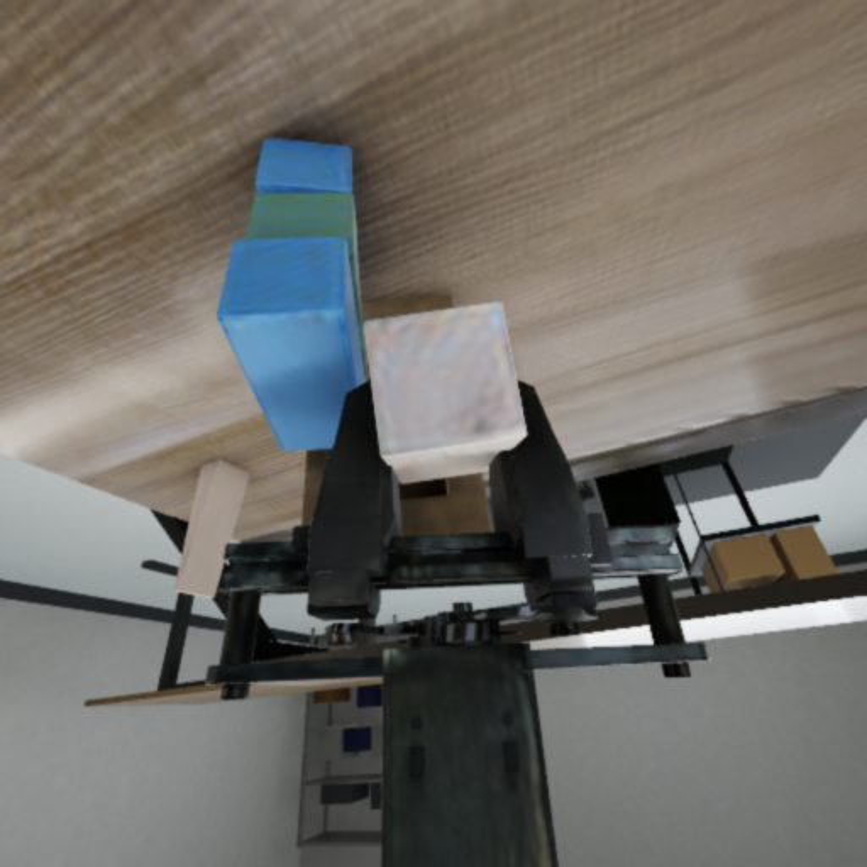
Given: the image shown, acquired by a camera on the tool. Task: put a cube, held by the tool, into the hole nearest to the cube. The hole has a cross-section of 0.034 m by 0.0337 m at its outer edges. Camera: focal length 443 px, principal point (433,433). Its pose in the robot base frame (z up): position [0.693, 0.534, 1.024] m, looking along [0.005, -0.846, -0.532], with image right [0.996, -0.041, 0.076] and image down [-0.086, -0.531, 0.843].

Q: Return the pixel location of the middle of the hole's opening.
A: (399,458)

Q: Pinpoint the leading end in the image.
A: (438,434)

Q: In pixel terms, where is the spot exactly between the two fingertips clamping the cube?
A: (441,401)

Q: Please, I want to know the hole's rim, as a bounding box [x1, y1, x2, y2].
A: [353, 417, 449, 504]

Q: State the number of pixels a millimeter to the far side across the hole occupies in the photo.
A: 2.3

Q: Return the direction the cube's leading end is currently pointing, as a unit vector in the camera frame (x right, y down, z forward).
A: [0.02, 0.19, 0.98]

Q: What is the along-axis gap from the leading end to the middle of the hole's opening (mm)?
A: 19 mm

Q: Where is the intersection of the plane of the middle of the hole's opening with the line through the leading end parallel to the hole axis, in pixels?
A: (439,461)

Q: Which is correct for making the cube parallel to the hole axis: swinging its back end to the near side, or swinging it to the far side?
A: far side

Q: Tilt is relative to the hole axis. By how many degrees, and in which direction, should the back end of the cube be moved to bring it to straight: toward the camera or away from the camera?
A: 21°, away from the camera

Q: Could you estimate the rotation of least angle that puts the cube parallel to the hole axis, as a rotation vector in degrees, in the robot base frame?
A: [-21, 0, -1]

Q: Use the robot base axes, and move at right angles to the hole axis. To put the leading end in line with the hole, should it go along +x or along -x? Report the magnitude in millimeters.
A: -x, 15 mm

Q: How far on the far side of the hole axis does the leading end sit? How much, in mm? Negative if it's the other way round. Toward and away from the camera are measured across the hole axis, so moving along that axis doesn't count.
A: -4

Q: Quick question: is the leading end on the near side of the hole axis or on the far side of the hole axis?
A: near side

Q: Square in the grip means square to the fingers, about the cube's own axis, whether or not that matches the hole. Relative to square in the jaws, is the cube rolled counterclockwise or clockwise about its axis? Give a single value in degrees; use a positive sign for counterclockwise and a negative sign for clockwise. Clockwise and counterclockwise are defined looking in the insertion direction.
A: 6

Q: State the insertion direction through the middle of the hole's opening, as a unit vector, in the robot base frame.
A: [0.00, -1.00, 0.00]

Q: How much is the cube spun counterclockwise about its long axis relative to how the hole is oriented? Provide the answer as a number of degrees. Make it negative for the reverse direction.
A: 2
